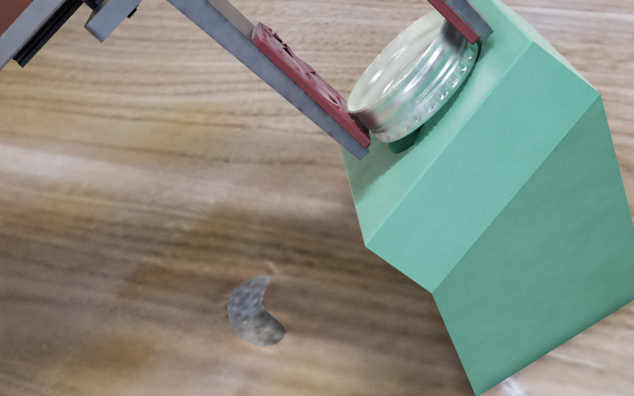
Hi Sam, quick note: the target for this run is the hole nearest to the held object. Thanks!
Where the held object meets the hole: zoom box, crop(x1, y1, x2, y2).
crop(300, 0, 560, 260)
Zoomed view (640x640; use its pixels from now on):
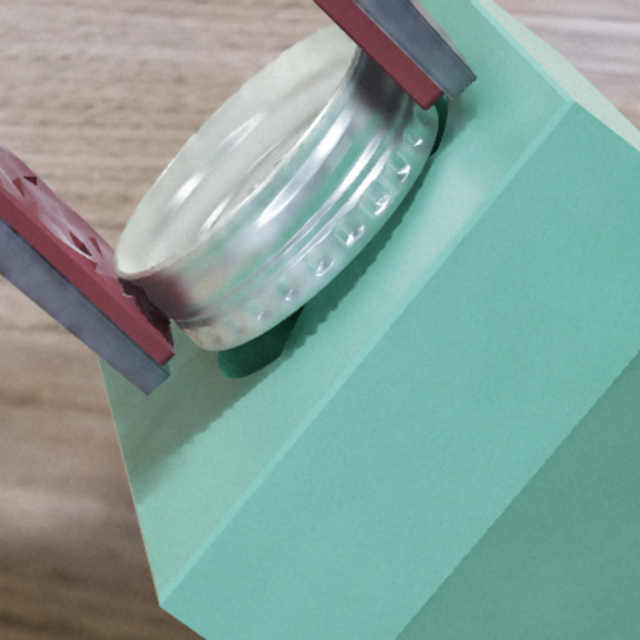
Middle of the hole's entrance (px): [330, 232]
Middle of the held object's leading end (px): [318, 229]
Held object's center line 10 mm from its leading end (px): [257, 169]
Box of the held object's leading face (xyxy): [198, 105, 442, 355]
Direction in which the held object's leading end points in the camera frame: [0.71, 0.65, 0.27]
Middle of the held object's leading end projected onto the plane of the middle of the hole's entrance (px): [334, 241]

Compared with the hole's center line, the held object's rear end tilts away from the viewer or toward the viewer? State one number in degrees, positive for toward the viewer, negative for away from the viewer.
+1

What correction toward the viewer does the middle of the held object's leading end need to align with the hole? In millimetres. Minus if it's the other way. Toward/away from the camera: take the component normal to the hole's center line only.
-3.9

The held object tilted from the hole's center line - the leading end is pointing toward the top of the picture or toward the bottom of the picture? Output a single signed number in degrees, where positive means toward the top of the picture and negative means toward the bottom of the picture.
-7

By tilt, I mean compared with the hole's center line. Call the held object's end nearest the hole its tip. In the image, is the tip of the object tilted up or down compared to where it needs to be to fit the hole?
down
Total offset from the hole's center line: 4.0 mm
